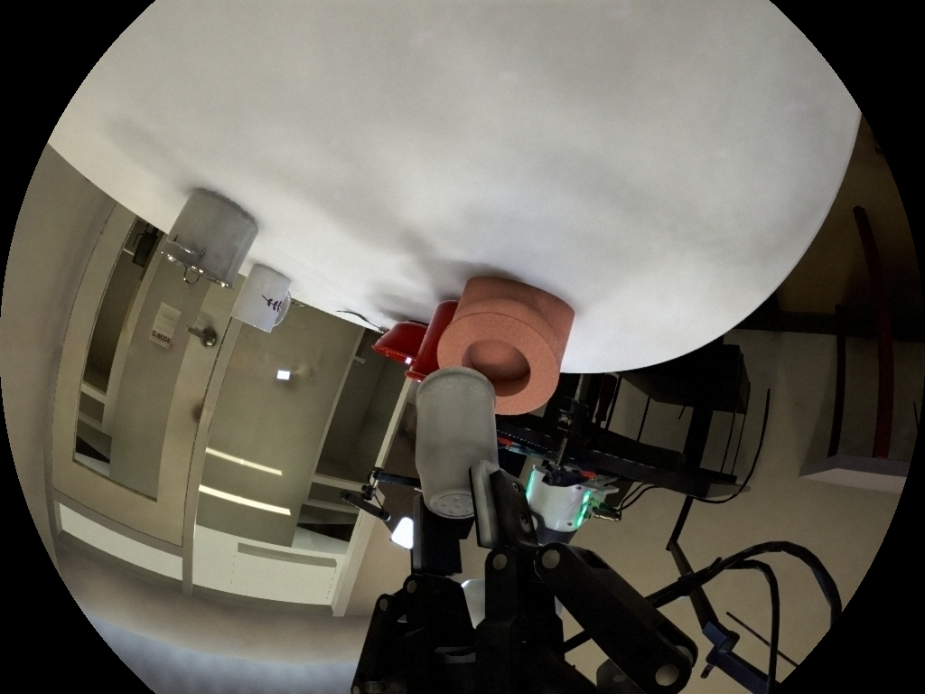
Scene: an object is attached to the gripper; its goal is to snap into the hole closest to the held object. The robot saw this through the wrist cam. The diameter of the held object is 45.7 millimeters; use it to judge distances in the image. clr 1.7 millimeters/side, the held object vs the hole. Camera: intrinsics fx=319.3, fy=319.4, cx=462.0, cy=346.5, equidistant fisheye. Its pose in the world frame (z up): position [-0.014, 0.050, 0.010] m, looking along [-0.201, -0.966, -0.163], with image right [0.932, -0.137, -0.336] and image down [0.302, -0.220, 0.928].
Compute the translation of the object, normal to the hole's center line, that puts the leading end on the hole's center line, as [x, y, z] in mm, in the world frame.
[13.3, -4.3, 3.9]
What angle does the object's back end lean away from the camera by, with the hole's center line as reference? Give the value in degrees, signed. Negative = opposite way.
-12
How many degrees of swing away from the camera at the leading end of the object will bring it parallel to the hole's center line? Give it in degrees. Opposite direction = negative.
-12
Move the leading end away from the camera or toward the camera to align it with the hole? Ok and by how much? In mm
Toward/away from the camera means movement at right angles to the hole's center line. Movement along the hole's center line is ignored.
Away, 3 mm
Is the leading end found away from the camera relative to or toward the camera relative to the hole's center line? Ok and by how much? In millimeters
Toward, 3 mm
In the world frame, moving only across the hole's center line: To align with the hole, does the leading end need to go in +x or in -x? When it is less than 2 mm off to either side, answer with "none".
+x
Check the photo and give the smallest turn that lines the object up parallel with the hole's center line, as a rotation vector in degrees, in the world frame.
[8, -15, 14]
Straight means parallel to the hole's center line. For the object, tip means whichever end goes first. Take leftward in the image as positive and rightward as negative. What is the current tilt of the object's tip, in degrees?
18°
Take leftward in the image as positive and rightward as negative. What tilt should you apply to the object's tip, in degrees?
-18°
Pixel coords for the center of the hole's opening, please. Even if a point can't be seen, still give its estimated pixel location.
(495, 369)
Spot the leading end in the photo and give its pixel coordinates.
(456, 398)
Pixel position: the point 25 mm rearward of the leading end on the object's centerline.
(456, 428)
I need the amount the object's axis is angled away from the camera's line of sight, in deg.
39°
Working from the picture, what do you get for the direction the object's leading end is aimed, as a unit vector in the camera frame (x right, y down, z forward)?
[-0.02, -0.50, 0.87]
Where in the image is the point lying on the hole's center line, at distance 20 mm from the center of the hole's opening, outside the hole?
(487, 388)
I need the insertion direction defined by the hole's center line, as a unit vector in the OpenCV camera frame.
[0.34, -0.54, 0.77]
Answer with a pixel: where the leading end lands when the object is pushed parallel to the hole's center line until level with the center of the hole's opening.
(478, 357)
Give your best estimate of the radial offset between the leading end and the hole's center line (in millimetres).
15 mm
